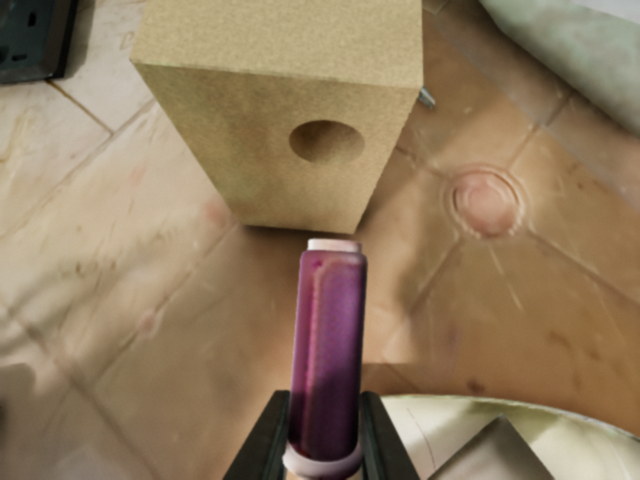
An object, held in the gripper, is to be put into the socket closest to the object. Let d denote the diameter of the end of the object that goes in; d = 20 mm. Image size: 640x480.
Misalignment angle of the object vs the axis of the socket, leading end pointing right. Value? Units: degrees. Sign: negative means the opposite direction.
0
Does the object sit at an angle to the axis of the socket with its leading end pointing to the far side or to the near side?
Near side
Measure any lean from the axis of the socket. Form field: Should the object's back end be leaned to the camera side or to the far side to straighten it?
The back end should be leaned 12° to the camera side.
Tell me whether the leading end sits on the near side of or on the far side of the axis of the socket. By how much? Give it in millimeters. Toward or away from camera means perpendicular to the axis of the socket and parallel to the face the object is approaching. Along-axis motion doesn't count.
3.1 mm to the far side
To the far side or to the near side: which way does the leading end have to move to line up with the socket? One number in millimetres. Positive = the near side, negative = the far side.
+3.1
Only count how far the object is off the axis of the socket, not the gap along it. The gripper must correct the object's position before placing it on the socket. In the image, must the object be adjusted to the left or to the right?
To the left
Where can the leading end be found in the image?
(335, 241)
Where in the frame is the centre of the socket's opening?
(326, 145)
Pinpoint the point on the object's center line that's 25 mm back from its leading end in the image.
(329, 325)
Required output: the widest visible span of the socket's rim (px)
77
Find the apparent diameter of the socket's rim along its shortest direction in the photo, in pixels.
45
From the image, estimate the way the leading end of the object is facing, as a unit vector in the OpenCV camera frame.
[0.07, -1.00, 0.07]
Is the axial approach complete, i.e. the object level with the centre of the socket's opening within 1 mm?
No
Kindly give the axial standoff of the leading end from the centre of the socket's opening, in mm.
30.7
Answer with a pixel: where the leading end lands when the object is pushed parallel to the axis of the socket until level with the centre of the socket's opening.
(341, 151)
